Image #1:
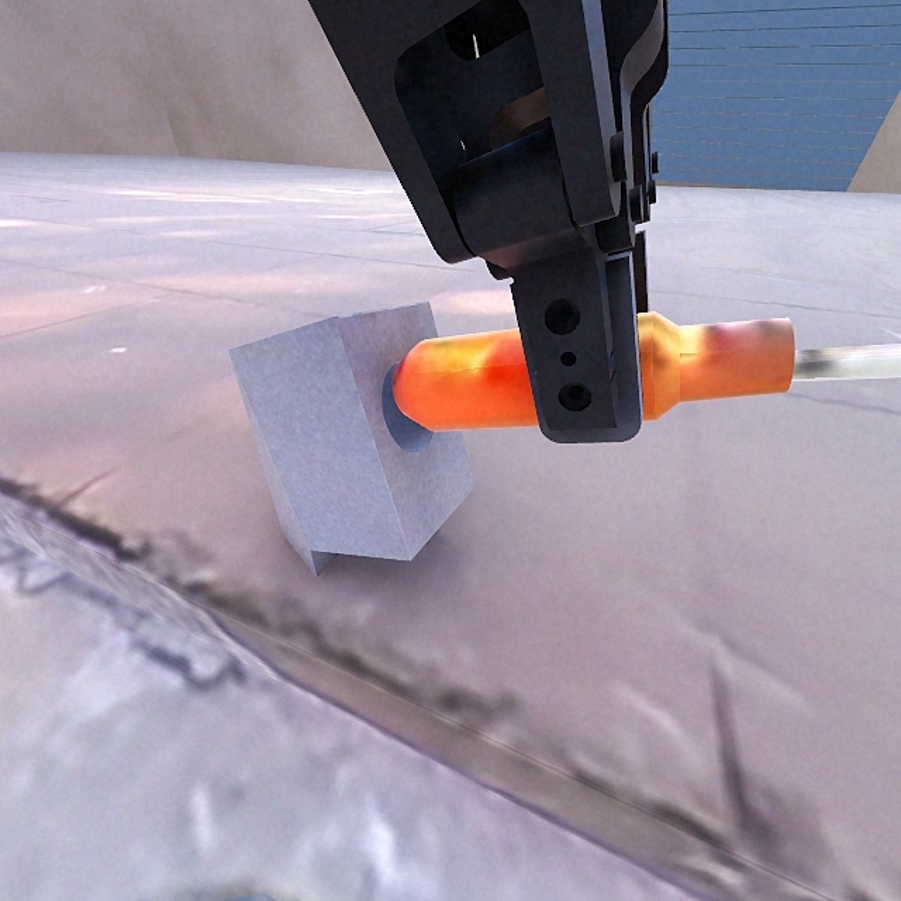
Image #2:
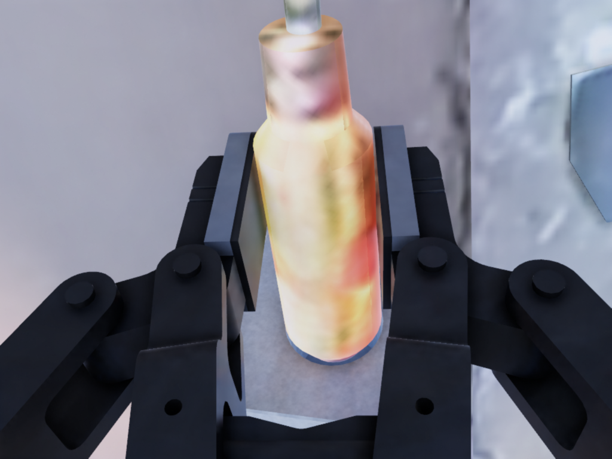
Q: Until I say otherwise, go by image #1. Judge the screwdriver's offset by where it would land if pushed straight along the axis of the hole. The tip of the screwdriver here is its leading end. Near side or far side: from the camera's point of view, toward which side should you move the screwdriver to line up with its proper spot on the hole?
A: Far side
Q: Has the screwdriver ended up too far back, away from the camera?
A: No
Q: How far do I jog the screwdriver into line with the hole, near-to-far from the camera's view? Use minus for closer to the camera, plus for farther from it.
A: +3 mm
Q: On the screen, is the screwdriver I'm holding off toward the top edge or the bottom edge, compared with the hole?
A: top
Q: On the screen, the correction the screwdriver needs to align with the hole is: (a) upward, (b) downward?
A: (b) downward
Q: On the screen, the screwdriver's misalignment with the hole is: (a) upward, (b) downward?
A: (a) upward
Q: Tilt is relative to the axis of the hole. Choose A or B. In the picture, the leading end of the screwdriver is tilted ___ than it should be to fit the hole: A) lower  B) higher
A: B
